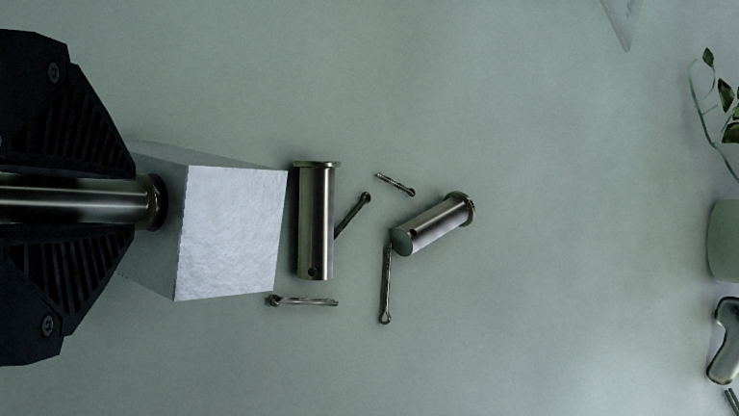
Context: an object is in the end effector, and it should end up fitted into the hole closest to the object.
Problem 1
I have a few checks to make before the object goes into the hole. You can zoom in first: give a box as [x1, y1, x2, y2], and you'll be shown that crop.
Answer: [0, 80, 280, 360]
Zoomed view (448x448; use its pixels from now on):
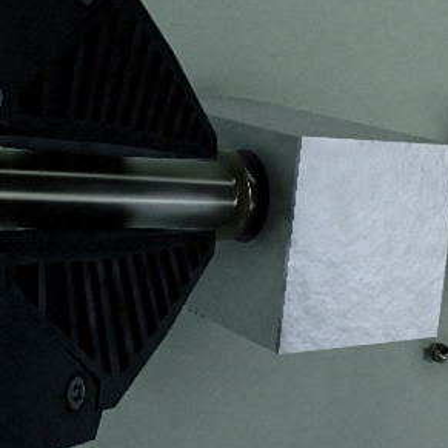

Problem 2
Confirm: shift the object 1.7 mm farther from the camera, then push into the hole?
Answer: No. Tilt the object's rear end 11° farther from the camera, pivoting on its leading end. Then make that move, and slide it straight in.
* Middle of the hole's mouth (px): (243, 195)
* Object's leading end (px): (226, 195)
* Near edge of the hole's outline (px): (269, 196)
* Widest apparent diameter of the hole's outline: 94 px
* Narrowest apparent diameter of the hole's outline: 50 px
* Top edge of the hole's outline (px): (243, 148)
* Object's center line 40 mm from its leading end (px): (45, 190)
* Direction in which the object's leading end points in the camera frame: [0.51, 0.01, 0.86]
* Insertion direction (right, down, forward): [0.66, 0.00, 0.75]
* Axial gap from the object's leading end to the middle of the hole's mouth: 4.8 mm
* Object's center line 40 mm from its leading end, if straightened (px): (23, 192)
